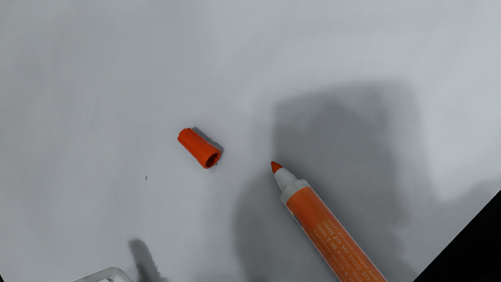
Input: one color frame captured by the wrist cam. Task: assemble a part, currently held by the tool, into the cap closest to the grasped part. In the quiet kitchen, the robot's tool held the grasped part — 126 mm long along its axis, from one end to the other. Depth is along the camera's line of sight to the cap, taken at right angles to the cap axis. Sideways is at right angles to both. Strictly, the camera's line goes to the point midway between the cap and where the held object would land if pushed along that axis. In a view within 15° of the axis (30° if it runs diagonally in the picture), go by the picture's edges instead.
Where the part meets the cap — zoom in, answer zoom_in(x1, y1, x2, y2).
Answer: zoom_in(190, 70, 330, 210)
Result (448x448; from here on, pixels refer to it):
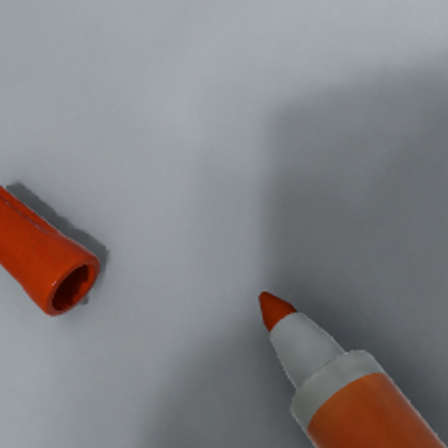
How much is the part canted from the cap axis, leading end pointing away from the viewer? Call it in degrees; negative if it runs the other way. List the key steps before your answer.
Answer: If it were straight, the part would be seen about 74° from end-on
It's seen about 60° from end-on
Its rear end leans 74 - 60 = 14° toward the viewer, so its leading end points away from the viewer
Answer: +14
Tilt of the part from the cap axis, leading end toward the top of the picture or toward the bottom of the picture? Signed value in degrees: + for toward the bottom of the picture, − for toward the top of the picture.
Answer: -13
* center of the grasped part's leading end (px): [261, 292]
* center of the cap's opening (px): [73, 287]
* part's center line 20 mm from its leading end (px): [324, 375]
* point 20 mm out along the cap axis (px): [146, 352]
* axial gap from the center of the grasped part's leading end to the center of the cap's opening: 31.1 mm
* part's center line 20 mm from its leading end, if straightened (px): [348, 363]
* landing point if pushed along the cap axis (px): [138, 194]
